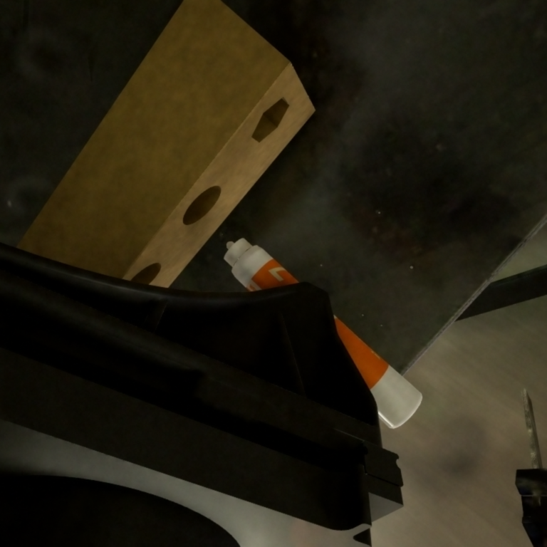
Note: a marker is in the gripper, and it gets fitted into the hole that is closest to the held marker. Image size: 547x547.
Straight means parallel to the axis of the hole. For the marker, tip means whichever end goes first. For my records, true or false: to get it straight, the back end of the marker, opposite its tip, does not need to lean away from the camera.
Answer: False

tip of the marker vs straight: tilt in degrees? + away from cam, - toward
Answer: +2°

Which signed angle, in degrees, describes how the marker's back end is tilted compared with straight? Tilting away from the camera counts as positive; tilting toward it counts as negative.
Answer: -2°

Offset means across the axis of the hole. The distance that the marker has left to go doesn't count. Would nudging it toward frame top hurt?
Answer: No
